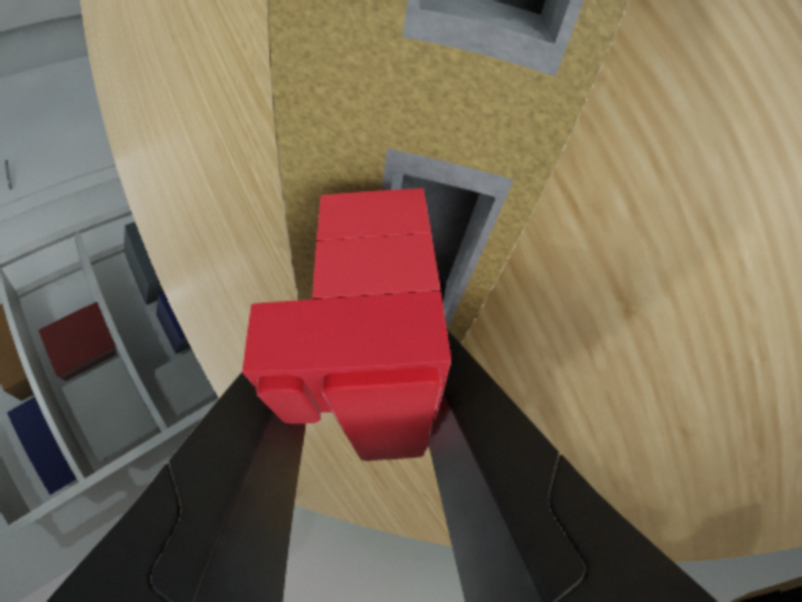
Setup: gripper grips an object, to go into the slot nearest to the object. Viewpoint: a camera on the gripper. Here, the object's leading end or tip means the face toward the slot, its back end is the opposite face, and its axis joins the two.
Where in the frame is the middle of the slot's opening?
(420, 272)
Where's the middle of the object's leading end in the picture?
(379, 282)
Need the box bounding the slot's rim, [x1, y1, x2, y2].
[373, 171, 496, 335]
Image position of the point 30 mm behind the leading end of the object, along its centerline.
(388, 431)
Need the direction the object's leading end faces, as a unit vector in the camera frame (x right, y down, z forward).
[-0.07, -0.83, 0.55]
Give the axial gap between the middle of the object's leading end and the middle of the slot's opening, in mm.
7.4 mm
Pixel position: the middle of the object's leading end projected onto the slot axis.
(414, 299)
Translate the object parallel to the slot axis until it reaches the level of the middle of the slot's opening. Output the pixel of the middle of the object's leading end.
(387, 255)
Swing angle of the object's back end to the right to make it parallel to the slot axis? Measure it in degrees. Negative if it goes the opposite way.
-16
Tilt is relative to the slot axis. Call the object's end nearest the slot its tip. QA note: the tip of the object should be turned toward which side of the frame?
Right
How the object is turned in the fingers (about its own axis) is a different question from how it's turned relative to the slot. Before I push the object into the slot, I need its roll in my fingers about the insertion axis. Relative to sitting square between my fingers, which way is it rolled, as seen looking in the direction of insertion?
Counterclockwise
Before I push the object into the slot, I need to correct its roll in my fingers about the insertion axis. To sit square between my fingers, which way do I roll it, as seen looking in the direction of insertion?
Clockwise
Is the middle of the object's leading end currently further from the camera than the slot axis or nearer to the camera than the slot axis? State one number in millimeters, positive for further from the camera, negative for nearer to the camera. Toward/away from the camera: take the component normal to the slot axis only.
-2.8
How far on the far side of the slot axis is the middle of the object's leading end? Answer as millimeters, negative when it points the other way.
-2.8
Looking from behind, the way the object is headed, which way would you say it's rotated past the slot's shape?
Counterclockwise.
